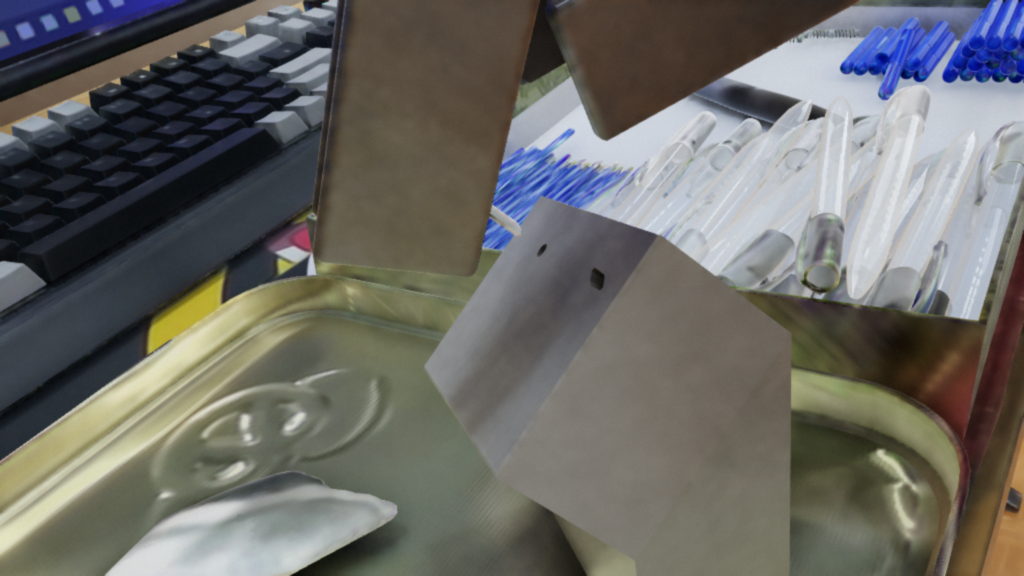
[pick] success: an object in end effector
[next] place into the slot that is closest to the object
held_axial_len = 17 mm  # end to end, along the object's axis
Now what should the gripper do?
Shift the object 1 mm toward the top of the picture and 1 mm to the near side. Then guide it straight in.
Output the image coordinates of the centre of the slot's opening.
x=597, y=278
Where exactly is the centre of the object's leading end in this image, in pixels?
x=519, y=231
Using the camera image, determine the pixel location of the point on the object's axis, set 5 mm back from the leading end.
x=495, y=214
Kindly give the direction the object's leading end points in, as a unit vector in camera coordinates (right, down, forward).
[0.78, 0.53, 0.32]
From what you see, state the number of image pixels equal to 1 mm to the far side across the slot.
2.2
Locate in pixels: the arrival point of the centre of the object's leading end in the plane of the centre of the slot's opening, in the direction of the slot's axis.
x=591, y=282
